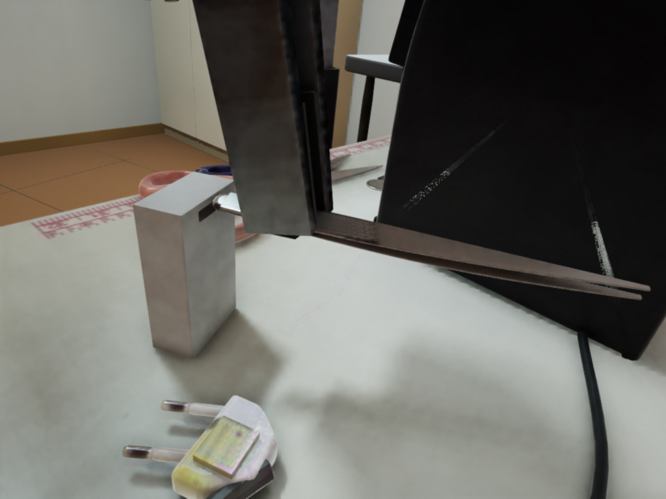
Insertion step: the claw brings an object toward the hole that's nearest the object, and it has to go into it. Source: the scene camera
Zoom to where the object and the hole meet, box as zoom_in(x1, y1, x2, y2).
zoom_in(150, 160, 250, 260)
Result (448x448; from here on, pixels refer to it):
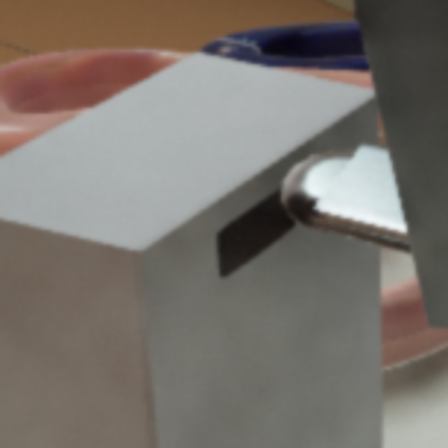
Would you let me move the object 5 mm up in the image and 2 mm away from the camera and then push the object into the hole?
No. That move goes the wrong way. Roll the object 17 deg clockwise, as seen from its tail end. Move the object 5 mm down in the image and 2 mm away from the camera. Then guide it straight in.
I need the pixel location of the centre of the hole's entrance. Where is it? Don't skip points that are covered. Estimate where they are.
[258, 228]
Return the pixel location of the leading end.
[288, 174]
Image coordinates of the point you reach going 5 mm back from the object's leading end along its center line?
[344, 187]
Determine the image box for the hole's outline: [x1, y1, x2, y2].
[216, 177, 297, 283]
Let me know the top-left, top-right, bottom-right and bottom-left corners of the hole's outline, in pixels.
[216, 232], [295, 177], [297, 226], [219, 283]
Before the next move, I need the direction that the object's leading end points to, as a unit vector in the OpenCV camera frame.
[-0.96, -0.23, 0.18]
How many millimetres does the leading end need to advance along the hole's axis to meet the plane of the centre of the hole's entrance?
3 mm
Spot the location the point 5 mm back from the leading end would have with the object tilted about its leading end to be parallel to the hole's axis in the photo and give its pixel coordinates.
[343, 187]
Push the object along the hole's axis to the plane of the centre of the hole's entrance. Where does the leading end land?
[257, 168]
